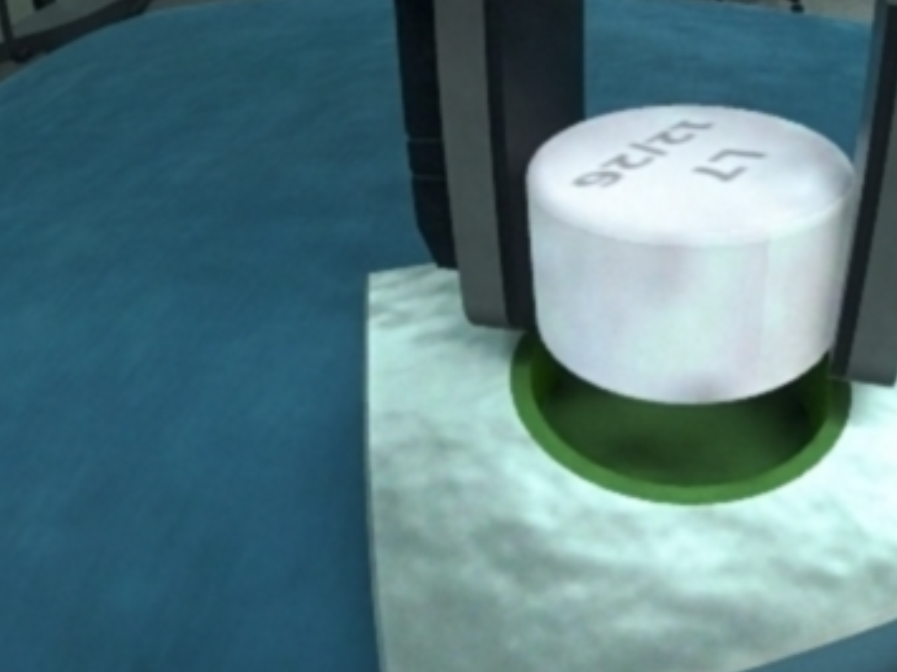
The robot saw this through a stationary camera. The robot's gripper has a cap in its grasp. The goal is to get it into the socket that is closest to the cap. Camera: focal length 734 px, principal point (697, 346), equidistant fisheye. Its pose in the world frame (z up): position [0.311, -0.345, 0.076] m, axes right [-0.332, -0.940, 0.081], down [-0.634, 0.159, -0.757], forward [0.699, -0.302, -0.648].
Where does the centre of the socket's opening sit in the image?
(682, 366)
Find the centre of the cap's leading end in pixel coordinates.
(687, 305)
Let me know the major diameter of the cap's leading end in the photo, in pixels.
300 px
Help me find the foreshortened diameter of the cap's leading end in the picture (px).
171 px
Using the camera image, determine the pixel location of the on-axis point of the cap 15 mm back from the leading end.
(689, 176)
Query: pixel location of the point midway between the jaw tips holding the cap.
(693, 265)
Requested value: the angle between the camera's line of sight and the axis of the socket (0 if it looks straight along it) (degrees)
48°
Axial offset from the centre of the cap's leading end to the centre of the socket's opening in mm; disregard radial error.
8.5 mm
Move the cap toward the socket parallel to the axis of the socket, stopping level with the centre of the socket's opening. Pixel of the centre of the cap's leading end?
(682, 364)
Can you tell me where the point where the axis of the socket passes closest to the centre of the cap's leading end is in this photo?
(688, 307)
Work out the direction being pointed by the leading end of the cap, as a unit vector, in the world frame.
[-0.08, -0.04, -1.00]
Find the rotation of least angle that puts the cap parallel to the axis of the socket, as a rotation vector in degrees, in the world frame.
[2, -4, 0]
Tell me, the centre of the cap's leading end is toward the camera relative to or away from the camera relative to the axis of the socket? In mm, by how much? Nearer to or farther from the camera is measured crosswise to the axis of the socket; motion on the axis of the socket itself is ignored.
away, 0.4 mm
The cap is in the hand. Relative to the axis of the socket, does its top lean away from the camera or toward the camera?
away
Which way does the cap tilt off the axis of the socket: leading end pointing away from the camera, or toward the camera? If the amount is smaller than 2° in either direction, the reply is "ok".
toward
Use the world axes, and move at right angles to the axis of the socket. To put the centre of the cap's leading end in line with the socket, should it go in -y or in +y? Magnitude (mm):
+y, 0.1 mm
